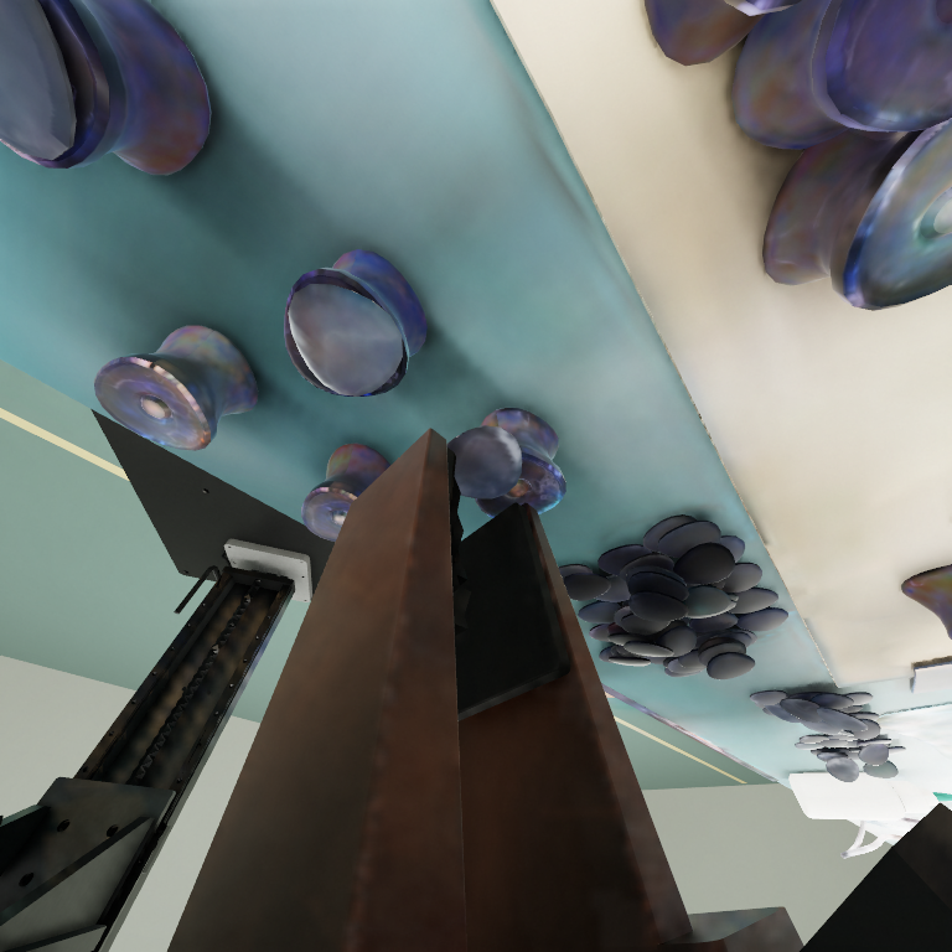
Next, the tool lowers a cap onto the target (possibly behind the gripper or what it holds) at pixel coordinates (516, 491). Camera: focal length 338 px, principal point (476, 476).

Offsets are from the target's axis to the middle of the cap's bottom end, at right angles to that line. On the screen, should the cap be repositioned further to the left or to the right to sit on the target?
It should be repositioned further to the right.
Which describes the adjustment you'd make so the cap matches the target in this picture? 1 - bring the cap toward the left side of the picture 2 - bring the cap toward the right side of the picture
2
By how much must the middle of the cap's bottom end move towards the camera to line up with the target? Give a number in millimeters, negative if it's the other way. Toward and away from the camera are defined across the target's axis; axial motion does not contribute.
-10.2
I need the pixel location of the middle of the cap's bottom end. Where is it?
(479, 464)
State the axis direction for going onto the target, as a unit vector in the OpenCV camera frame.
[0.07, -0.65, 0.76]
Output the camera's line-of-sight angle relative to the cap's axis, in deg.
38
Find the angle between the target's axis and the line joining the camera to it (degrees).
43
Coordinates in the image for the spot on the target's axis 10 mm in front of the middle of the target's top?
(517, 521)
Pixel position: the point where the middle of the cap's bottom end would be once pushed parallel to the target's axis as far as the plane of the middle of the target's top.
(480, 457)
